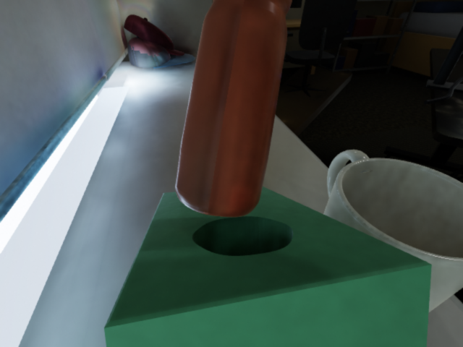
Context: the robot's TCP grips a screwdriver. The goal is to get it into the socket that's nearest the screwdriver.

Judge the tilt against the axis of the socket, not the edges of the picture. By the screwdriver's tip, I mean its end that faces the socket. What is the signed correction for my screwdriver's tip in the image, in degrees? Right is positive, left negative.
12°
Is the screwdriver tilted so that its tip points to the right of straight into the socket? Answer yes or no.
no
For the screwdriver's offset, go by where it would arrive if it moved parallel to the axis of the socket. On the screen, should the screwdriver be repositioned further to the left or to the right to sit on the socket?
It should be repositioned further to the right.
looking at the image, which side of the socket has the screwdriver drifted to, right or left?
left
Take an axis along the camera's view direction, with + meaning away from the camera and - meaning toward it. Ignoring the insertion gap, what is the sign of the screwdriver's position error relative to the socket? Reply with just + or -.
+
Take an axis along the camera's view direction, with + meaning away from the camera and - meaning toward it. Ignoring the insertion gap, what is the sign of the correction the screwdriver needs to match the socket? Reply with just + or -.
-
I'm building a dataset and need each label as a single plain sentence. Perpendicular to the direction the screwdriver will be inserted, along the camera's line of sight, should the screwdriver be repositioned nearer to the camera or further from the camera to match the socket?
It should be repositioned nearer to the camera.
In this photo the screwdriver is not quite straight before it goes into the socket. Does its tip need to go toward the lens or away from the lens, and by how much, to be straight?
Toward the lens, 5°
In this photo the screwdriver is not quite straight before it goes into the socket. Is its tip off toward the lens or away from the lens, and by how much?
Away from the lens, 5°
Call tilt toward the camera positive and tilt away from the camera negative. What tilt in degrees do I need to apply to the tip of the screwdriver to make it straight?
+5°
